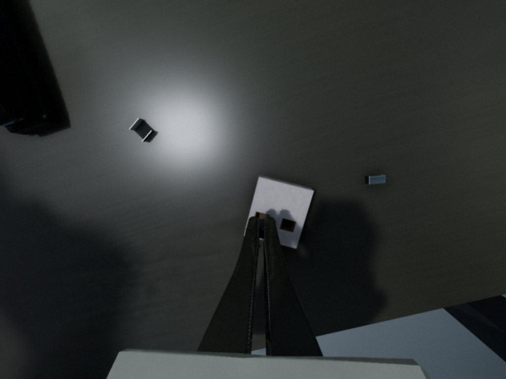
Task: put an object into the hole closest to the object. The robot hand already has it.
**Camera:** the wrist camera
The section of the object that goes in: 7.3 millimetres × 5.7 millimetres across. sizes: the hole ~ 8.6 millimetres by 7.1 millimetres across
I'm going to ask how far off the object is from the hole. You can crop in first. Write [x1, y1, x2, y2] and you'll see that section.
[220, 170, 320, 270]
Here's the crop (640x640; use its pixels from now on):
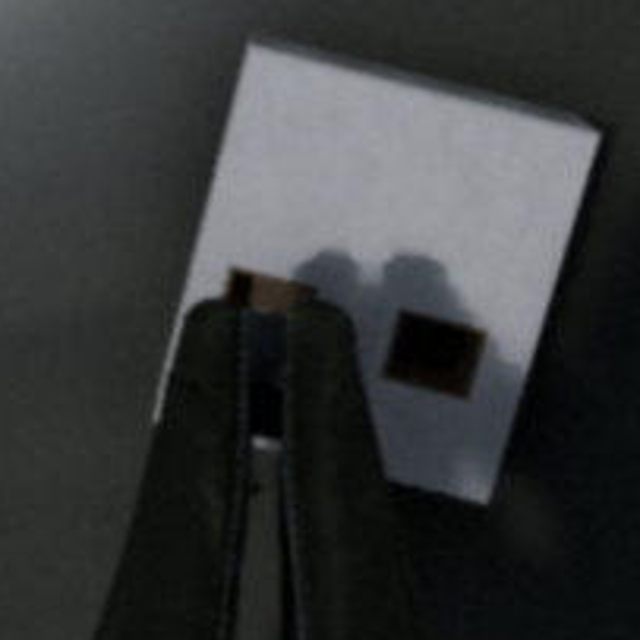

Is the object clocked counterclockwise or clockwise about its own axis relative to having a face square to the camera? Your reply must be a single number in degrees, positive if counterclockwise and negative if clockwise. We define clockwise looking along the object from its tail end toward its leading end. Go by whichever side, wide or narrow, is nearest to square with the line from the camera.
-12

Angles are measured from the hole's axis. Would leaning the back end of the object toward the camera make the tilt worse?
No

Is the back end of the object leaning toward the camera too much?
No

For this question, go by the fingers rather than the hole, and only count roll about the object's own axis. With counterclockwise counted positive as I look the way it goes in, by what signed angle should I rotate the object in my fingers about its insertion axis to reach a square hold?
12°

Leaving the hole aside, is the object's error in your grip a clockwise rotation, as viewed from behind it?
Yes

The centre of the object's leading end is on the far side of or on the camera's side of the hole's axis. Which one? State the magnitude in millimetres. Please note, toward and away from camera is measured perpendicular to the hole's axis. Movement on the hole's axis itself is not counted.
Camera's side, 3.3 mm

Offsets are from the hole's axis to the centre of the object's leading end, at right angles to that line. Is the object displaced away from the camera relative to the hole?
No

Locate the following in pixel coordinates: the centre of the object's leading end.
(266, 334)

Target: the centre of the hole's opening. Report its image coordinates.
(265, 311)

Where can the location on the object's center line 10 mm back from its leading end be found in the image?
(265, 396)

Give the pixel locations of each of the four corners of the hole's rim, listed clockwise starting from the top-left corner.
(234, 271), (312, 290), (295, 351), (218, 332)

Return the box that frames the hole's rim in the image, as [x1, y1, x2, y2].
[218, 271, 312, 351]

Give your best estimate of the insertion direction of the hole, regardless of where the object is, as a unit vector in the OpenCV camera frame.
[0.04, -0.17, 0.98]

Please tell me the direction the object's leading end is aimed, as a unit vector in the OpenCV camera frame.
[0.04, -0.42, 0.91]

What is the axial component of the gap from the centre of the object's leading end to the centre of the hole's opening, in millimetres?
17.9 mm

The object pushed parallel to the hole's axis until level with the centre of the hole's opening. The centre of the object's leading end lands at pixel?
(266, 282)
